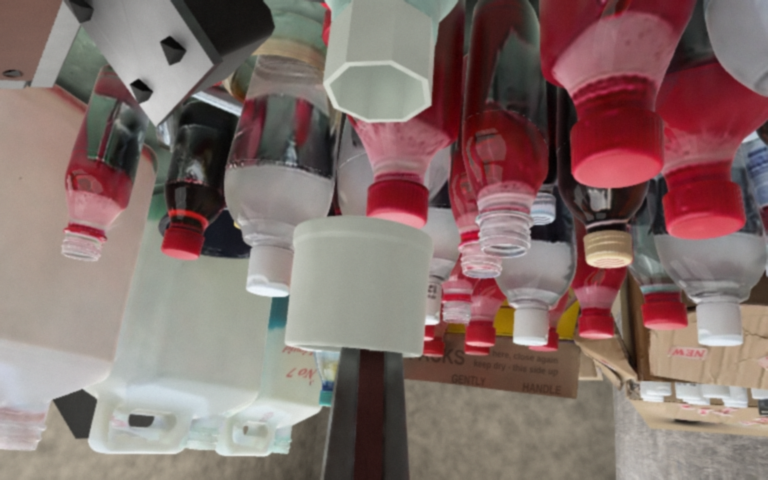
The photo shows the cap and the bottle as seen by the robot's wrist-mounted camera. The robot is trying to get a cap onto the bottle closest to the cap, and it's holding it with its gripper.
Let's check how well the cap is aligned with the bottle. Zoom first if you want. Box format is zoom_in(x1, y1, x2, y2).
zoom_in(120, 0, 540, 420)
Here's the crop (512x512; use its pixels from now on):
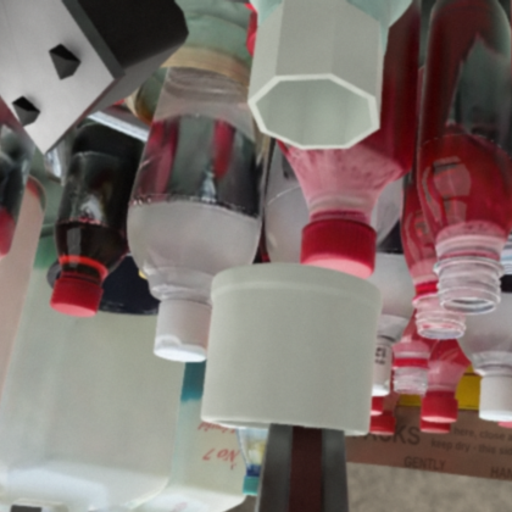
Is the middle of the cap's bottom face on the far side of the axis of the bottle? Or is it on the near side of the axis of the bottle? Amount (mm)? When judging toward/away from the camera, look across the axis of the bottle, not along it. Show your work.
Leading end at x=298, y=284, bottle at x=314, y=115
Gap along the axis ≈ 32.3 mm
Pushed straight on, it lands at x=313, y=133
Its miss has a component of 18.1 px to the far side
Scale that way ≈ 2.89 px/mm
Offset = 18.1 / 2.89 = 6.3 mm
=> 6.3 mm to the far side
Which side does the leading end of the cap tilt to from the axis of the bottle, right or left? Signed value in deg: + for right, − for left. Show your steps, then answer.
Leading end at x=298, y=284
20 mm back along its center line: x=288, y=393
If it were straight, that would be at x=287, y=392
The difference has a component of 0.5 px right
At about 5.71 px/mm, that's 0.5 / 5.71 = 0.1 mm
Its rear end leans asin(0.1 / 20) = 0° that way
=> 0
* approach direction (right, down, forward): [0.08, -0.94, 0.32]
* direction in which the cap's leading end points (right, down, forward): [0.08, -0.96, 0.26]
